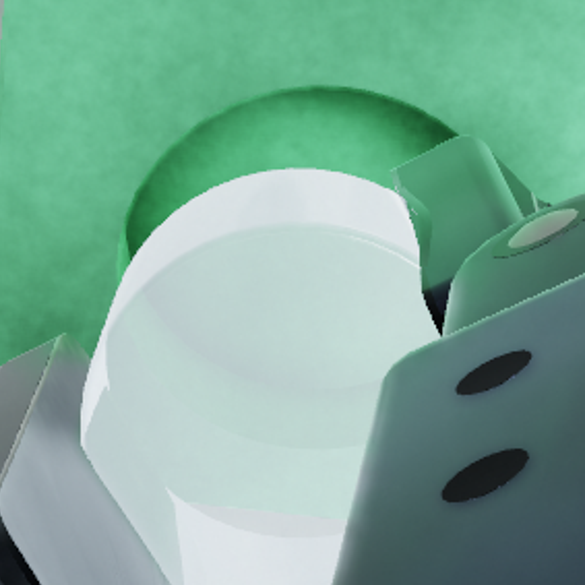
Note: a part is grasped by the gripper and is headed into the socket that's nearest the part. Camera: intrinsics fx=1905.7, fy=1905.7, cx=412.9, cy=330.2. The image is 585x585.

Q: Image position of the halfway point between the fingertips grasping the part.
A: [305, 376]
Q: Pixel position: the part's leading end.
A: [300, 358]
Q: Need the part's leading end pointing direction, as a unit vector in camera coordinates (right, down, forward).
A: [-0.06, -0.28, 0.96]
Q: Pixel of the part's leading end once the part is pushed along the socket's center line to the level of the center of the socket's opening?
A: [297, 274]
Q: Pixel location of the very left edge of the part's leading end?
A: [106, 368]
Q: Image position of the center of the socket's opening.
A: [320, 276]
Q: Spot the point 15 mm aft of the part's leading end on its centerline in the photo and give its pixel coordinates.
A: [300, 422]
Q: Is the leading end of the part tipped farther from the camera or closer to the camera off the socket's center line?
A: farther
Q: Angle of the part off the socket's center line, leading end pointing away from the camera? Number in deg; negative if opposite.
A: 11.4
